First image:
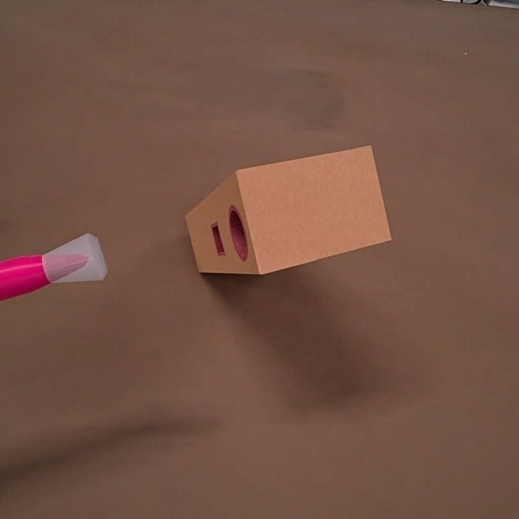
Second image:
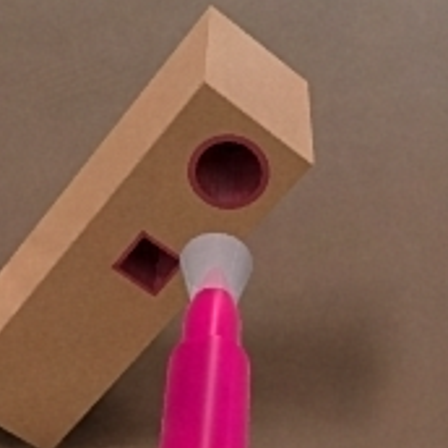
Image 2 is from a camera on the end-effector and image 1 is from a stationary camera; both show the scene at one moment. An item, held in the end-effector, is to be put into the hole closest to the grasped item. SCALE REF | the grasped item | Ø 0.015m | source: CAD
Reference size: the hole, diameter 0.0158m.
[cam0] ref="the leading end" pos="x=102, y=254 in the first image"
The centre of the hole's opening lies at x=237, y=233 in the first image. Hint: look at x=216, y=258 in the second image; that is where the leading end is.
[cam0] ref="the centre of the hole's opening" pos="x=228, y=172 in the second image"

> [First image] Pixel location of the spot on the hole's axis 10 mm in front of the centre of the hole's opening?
x=209, y=239
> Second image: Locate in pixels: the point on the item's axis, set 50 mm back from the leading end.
x=205, y=422
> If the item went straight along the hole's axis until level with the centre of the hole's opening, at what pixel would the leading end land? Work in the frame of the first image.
x=236, y=224
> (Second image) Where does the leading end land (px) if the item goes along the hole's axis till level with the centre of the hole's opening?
x=221, y=162
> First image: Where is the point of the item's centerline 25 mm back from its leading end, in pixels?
x=15, y=277
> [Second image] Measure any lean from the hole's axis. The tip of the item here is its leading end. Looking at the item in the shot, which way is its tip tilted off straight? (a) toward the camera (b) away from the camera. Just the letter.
a
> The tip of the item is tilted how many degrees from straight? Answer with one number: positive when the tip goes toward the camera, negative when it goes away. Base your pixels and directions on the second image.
+4°
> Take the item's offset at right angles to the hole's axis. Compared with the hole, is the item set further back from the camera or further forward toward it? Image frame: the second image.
Further forward
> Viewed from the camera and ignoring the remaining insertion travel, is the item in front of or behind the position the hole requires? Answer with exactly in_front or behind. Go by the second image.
in_front
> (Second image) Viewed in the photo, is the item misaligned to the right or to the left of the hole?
Left
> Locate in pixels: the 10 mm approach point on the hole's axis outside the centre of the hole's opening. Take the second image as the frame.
x=227, y=192
